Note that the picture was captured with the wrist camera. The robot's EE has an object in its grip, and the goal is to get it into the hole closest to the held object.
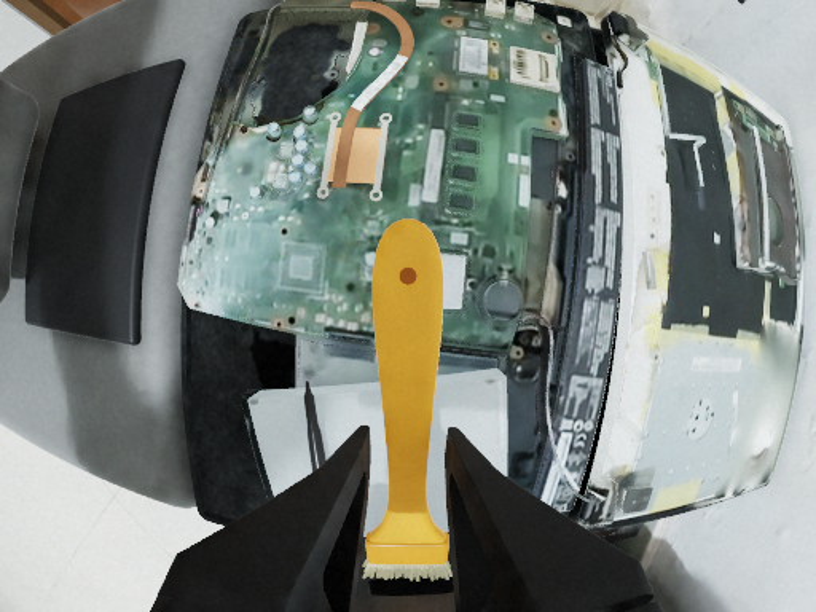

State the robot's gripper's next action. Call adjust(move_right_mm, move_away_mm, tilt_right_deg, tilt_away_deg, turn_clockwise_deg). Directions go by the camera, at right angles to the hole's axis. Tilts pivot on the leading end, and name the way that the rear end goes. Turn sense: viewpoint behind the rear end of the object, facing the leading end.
adjust(2.1, -1.7, -5, 10, 0)
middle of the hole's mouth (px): (414, 586)
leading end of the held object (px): (407, 574)
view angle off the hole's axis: 43.0°
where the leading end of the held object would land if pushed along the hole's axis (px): (408, 584)
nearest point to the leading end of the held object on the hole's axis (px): (412, 576)
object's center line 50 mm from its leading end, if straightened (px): (394, 479)
